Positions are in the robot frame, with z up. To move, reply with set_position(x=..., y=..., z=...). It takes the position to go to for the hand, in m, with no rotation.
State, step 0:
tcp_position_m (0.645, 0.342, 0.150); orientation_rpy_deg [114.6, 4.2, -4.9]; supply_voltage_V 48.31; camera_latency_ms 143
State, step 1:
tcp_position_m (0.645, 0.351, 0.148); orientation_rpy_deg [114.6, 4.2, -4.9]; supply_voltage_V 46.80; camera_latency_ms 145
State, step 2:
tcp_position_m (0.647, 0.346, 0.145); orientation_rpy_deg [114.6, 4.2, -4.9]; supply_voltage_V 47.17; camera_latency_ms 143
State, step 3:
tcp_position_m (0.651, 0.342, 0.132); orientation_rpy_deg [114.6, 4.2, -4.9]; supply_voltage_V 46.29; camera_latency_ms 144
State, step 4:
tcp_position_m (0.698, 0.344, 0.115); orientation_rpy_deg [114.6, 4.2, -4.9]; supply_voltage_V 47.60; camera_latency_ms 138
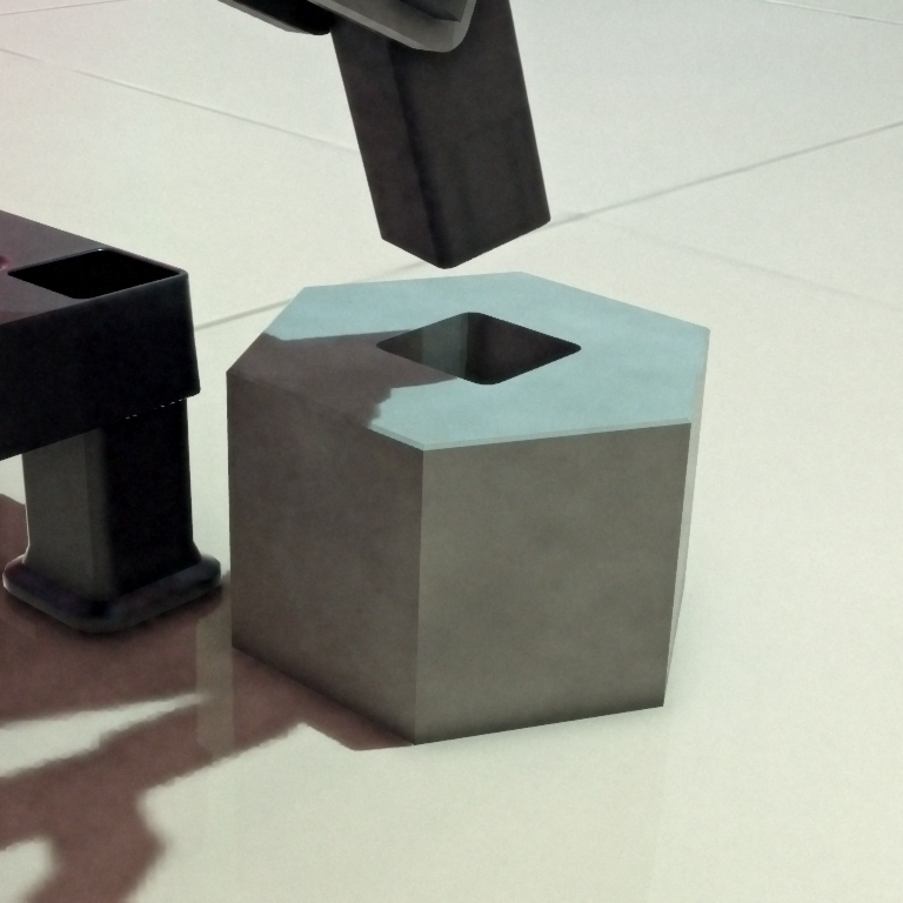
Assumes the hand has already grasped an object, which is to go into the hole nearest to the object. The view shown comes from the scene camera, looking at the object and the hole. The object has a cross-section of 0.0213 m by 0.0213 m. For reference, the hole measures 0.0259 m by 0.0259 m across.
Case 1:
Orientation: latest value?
[114.6, 4.2, -4.9]
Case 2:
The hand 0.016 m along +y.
set_position(x=0.698, y=0.360, z=0.115)
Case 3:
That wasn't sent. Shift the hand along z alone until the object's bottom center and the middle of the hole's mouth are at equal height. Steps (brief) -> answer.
Now at (0.698, 0.344, 0.115)
Move by (0.000, 0.000, -0.021)
x: 0.698 + 0.000 = 0.698
y: 0.344 + 0.000 = 0.344
z: 0.115 - 0.021 = 0.094
Answer: set_position(x=0.698, y=0.344, z=0.094)
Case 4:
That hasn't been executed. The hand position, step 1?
(0.645, 0.351, 0.148)
